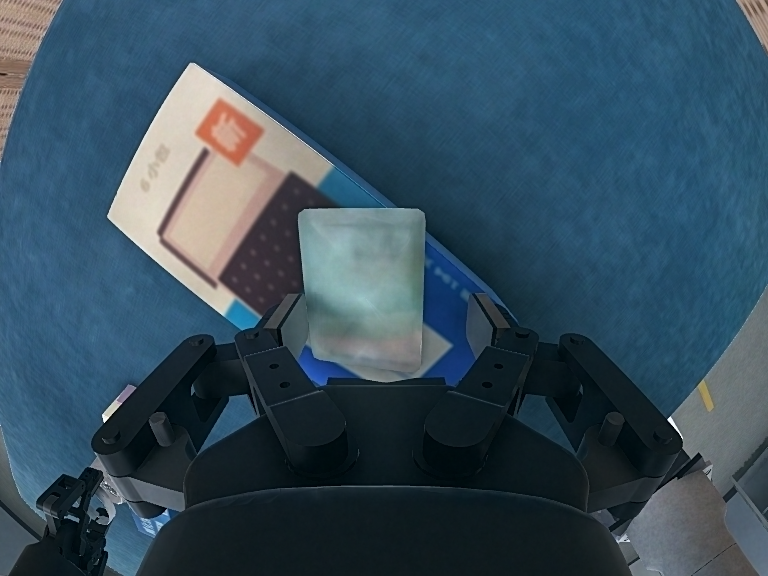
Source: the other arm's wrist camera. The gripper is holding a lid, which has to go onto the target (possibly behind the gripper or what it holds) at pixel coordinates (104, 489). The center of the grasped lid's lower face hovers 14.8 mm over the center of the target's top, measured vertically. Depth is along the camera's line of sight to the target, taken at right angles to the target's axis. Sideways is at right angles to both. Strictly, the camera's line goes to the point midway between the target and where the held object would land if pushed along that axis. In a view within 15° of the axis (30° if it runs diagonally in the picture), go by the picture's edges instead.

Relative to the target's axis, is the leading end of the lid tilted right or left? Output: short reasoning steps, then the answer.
Leading end at (96, 497)
10 mm back along its center line: (91, 502)
If it were straight, that would be at (92, 503)
The difference has a component of 1.7 px left
At about 0.92 px/mm, that's 1.7 / 0.92 = 1.8 mm
Its rear end leans asin(1.8 / 10) = 10° that way, so its leading end points right
So: Right
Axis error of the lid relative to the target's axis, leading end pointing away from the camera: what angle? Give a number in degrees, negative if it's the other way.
9
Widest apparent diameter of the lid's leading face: 52 px
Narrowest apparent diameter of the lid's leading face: 20 px
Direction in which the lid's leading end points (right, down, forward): [0.01, -0.12, 0.99]
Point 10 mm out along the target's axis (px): (100, 495)
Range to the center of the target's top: 45.8 cm
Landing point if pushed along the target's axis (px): (102, 488)
